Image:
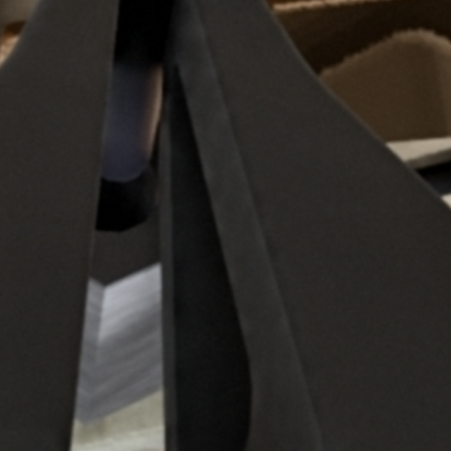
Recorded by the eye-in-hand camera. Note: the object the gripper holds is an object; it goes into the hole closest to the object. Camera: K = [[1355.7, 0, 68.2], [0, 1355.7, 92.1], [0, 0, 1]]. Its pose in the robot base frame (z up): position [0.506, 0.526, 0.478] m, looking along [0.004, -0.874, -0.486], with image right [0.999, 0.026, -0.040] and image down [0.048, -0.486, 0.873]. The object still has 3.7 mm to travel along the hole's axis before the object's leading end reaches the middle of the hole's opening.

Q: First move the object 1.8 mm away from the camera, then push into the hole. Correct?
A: No. That move goes the wrong way. Tilt the object's back end 8° toward the camera, pivoting on its leading end. Move the object 1.8 mm toward the camera. Then guide it straight in.
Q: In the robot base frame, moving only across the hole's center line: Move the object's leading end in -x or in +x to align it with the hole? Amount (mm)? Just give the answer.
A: -x, 0.4 mm
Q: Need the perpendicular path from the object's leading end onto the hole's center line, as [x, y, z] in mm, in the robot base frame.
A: [-0.4, 0.0, 1.8]
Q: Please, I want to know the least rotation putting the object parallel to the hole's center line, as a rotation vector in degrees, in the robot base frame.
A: [8, 0, 1]
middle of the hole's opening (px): (111, 188)
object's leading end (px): (117, 160)
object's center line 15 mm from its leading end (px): (128, 82)
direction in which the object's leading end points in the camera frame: [-0.05, 0.60, 0.80]
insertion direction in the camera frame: [-0.03, 0.49, 0.87]
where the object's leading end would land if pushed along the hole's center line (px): (115, 174)
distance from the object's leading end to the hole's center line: 1.9 mm
